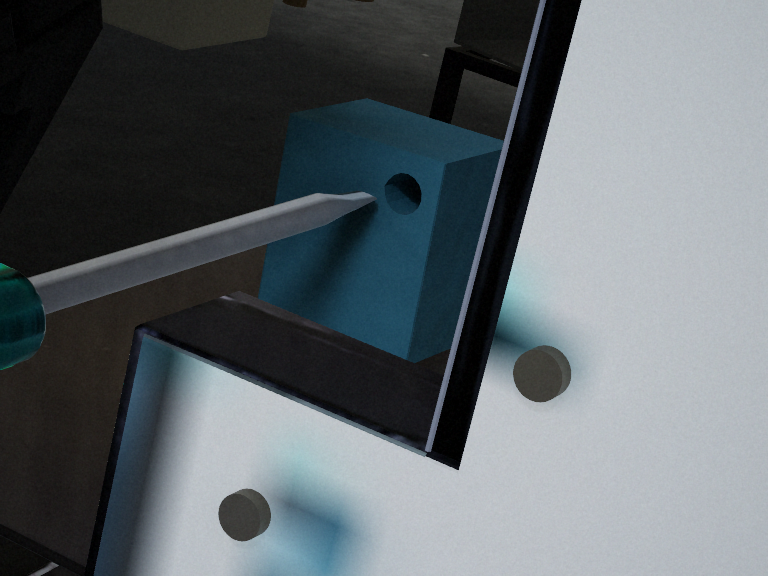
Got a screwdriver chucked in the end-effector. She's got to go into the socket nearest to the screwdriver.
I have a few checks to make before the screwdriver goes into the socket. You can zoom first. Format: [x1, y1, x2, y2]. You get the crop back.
[300, 100, 460, 260]
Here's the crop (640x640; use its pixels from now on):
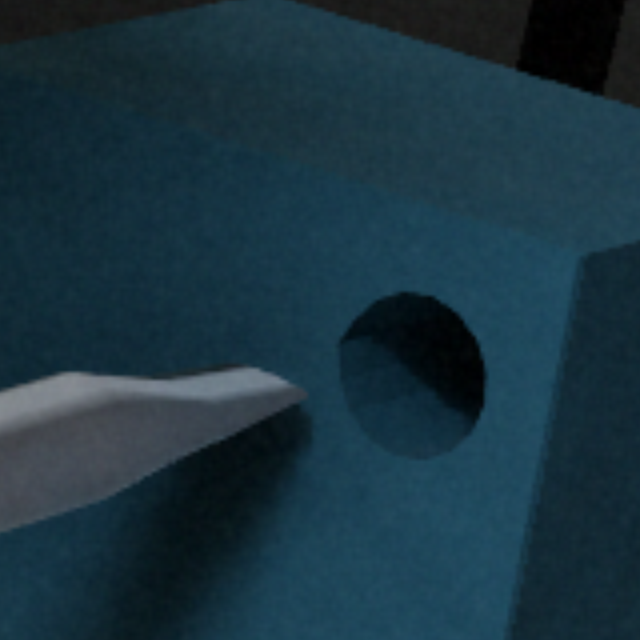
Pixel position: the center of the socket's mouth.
(410,374)
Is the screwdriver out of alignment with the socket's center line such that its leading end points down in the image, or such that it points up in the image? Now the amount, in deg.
0 degrees
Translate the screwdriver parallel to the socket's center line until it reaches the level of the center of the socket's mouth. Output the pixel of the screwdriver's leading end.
(294,372)
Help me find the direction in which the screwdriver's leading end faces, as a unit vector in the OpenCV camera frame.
[0.51, -0.18, 0.84]
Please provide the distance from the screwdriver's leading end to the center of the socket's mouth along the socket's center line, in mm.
3.1
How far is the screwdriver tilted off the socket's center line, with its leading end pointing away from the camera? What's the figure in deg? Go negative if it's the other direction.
-1
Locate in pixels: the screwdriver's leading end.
(268,380)
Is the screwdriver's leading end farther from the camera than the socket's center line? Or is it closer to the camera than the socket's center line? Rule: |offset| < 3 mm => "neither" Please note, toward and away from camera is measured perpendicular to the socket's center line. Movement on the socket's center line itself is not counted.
Farther
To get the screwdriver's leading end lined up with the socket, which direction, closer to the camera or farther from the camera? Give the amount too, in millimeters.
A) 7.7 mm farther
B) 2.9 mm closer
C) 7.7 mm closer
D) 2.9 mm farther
C
